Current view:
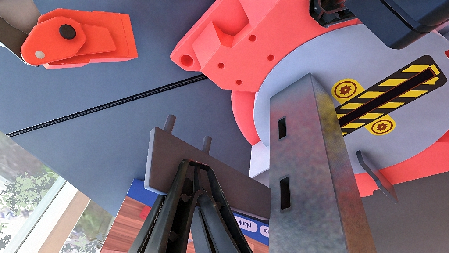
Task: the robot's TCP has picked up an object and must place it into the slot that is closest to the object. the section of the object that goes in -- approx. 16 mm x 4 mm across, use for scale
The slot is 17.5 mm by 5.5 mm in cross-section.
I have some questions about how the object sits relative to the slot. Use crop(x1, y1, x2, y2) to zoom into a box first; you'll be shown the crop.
crop(160, 90, 320, 250)
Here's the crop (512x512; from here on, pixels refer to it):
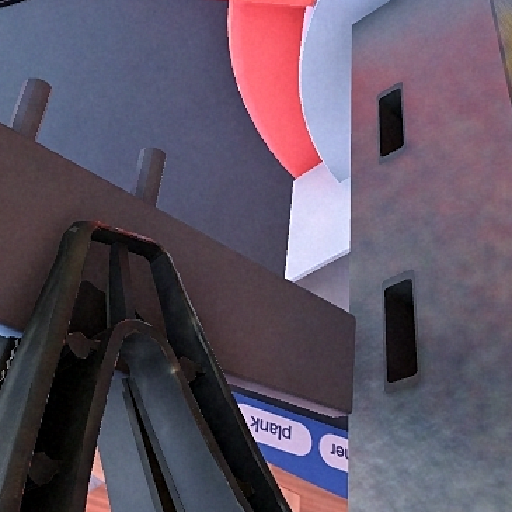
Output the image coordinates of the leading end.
[346, 366]
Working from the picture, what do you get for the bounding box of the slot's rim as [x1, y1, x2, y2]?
[384, 277, 417, 384]
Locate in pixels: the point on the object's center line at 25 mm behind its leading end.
[226, 309]
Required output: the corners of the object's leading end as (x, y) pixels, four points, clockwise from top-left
[338, 320], [358, 315], [355, 417], [334, 420]
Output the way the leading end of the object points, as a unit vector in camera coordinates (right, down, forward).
[0.74, 0.46, 0.49]
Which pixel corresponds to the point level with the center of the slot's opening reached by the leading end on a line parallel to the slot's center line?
[370, 384]
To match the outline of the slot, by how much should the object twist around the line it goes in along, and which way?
Anticlockwise, 9°.
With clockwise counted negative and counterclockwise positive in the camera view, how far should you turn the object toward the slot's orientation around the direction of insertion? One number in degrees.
+9°
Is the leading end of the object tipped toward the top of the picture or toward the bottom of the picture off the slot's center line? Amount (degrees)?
7° up
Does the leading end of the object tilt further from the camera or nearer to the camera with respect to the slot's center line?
further
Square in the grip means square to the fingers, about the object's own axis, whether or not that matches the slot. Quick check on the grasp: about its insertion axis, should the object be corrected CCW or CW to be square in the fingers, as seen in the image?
CCW
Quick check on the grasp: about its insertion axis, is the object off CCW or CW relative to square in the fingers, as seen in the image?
CW
